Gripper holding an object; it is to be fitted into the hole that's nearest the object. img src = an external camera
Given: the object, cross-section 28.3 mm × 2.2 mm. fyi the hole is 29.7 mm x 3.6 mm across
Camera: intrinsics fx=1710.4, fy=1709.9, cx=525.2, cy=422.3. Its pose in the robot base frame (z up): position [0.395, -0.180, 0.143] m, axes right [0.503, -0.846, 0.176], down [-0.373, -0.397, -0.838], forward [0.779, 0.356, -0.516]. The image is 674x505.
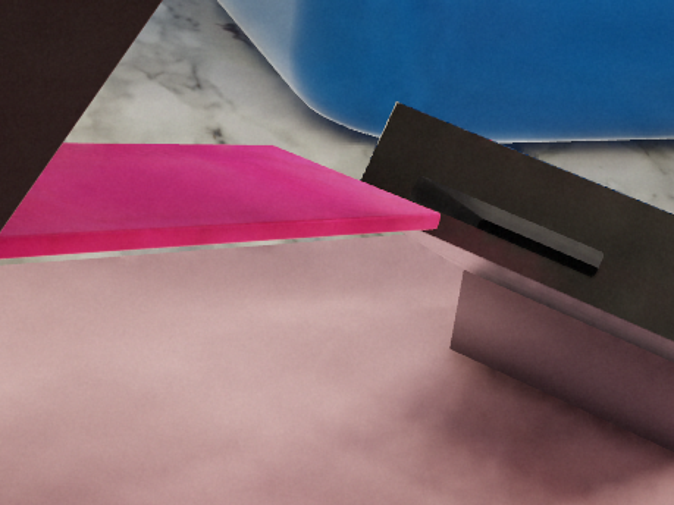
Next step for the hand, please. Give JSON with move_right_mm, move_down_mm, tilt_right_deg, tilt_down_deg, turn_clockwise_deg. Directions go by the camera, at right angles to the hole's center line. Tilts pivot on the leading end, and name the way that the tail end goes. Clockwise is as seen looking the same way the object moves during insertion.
{"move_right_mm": 16.5, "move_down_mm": 3.6, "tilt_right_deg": 10, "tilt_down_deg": -15, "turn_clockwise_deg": 1}
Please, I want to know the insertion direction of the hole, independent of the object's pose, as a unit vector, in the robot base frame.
[0.84, 0.00, -0.54]
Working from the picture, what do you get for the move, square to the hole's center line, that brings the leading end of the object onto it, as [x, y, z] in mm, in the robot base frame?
[2.2, -16.4, 3.4]
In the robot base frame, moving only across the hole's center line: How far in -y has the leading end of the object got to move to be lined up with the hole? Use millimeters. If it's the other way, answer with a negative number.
16
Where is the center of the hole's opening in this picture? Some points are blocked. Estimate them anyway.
(504, 225)
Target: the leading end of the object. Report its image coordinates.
(354, 185)
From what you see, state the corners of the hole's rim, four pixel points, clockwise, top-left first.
(419, 174), (605, 253), (593, 278), (408, 198)
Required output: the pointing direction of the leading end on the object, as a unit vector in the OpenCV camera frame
[0.47, -0.13, 0.87]
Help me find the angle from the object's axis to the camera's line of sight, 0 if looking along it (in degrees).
34
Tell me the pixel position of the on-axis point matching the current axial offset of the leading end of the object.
(471, 201)
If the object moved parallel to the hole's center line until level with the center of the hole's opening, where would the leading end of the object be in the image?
(392, 210)
